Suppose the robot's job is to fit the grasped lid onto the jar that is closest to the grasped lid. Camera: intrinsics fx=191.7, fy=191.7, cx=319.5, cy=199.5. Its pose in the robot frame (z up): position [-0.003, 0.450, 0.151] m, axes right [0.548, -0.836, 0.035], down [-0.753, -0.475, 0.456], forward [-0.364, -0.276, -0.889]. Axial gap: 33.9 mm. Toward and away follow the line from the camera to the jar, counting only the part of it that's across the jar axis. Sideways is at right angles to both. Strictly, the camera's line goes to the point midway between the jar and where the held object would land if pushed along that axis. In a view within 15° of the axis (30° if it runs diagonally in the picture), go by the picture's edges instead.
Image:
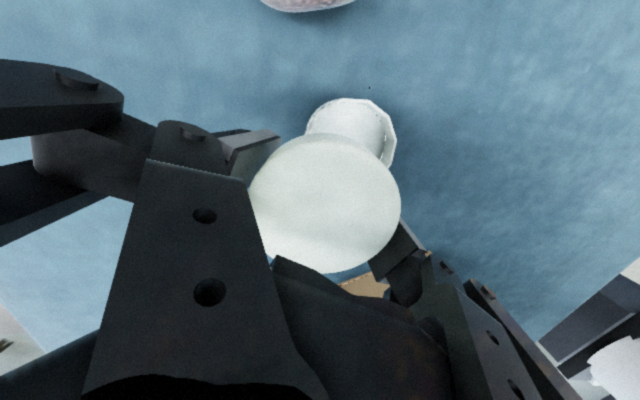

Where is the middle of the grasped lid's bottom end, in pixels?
(322,199)

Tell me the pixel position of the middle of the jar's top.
(349,150)

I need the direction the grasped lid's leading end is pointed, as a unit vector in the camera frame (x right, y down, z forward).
[-0.02, -0.47, 0.88]

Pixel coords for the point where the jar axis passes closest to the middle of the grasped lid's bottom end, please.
(364,170)

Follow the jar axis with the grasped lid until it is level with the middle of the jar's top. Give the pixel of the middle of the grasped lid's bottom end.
(319,172)

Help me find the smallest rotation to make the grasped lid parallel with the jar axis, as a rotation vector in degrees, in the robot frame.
[0, 1, 0]

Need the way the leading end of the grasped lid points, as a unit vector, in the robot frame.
[0.02, 0.00, -1.00]

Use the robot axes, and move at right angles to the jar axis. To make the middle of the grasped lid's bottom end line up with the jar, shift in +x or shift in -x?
+x

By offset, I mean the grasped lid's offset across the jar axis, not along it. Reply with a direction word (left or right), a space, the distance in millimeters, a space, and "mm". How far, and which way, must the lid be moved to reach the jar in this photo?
right 20 mm

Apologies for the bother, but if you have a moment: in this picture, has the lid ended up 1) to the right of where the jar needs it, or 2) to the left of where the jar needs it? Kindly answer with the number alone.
2

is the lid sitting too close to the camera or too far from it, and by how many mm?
too far from the camera, 6 mm

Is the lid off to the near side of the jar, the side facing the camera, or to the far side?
far
